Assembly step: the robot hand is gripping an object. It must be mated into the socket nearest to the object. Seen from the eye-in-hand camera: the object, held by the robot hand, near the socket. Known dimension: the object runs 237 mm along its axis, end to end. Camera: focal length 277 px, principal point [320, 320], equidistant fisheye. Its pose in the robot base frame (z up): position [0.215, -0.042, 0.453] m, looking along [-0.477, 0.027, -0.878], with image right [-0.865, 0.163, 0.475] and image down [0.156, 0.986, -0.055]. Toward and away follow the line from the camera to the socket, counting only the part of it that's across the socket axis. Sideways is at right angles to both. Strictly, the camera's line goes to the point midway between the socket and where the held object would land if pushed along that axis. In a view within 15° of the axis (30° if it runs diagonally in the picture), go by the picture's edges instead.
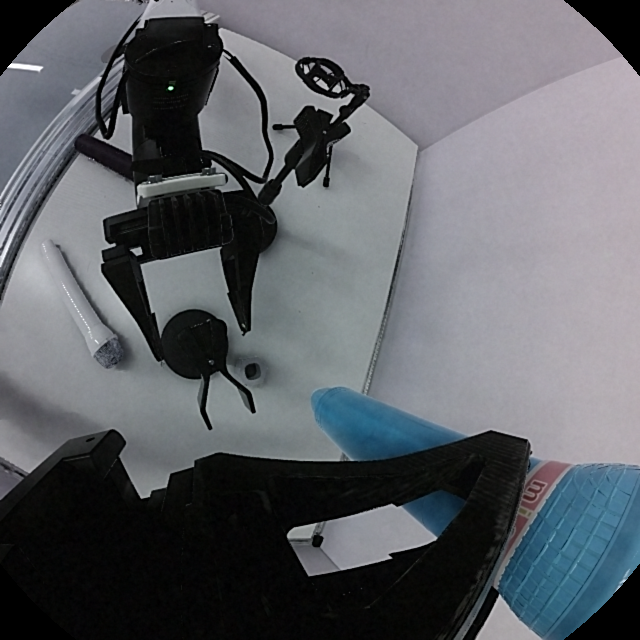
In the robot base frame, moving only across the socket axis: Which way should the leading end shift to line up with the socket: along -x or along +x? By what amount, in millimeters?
9 mm -x
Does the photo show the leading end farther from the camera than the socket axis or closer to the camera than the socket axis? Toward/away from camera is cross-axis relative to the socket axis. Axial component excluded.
closer
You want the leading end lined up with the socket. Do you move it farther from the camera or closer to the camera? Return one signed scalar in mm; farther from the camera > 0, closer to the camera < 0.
13
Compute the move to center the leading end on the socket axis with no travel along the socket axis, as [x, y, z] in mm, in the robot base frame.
[-8.6, 9.6, 0.0]
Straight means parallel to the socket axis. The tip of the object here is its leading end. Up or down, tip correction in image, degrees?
Down 5°
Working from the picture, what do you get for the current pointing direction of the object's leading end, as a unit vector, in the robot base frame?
[-0.17, 0.01, -0.98]
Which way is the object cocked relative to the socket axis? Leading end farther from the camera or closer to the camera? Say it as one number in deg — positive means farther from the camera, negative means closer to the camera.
8
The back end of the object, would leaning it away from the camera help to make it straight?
Yes
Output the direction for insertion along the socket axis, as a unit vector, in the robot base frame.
[0.00, 0.00, -1.00]
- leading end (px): [320, 398]
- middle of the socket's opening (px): [252, 371]
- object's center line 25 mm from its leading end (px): [332, 406]
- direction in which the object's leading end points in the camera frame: [-0.32, 0.04, 0.95]
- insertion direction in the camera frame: [-0.48, 0.05, 0.88]
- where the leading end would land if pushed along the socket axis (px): [246, 366]
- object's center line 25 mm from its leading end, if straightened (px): [338, 405]
